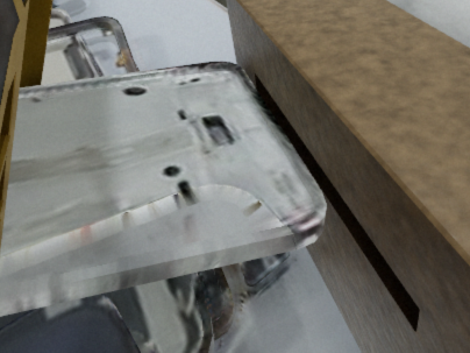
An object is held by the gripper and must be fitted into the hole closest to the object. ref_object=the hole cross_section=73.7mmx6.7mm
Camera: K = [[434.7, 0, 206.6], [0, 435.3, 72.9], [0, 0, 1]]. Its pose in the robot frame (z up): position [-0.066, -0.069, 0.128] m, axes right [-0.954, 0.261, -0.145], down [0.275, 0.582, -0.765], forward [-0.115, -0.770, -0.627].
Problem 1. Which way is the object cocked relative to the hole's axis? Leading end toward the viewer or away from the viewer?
Away
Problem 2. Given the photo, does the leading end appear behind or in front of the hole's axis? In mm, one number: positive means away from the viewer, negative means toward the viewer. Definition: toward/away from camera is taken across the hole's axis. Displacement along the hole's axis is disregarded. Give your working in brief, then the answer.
Leading end at (274, 126), hole at (310, 162)
Gap along the axis ≈ 1.1 mm
Pushed straight in, it lands at (278, 125)
Its miss has a component of 17.7 px away from the viewer
Scale that way ≈ 1.04 px/mm
Offset = 17.7 / 1.04 = 17.0 mm
Final answer: 17.0
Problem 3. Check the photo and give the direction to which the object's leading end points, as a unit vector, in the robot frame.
[-0.99, 0.03, -0.15]
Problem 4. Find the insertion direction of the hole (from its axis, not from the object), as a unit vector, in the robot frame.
[-1.00, 0.00, 0.00]
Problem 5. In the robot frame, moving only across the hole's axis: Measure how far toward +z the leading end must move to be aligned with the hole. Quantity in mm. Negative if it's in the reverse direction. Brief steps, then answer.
Move toward the bottom of the picture ≈ 10.8 mm, along [0.00, 0.78, -0.63]
Move away from the viewer ≈ -16.9 mm, along [0.00, -0.63, -0.78]
z: 10.8 × -0.63 + -16.9 × -0.78 = 6.4 mm
Final answer: 6.4
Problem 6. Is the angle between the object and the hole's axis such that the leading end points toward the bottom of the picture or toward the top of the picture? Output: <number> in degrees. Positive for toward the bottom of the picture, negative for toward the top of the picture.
7
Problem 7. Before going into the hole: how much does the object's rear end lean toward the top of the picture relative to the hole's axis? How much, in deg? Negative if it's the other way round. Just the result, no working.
7
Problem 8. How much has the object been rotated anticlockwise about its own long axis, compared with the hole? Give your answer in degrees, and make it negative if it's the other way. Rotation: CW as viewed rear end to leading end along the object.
1
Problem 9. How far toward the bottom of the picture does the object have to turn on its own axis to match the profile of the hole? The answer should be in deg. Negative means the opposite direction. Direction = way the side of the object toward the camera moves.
1
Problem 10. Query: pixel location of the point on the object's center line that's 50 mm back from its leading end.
(81, 158)
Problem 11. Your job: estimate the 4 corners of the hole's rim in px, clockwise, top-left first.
(254, 71), (419, 309), (416, 333), (256, 90)
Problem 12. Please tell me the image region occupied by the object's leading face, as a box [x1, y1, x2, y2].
[239, 63, 332, 225]
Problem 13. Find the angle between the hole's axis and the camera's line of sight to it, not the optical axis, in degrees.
74°
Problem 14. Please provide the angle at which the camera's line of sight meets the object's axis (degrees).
72°
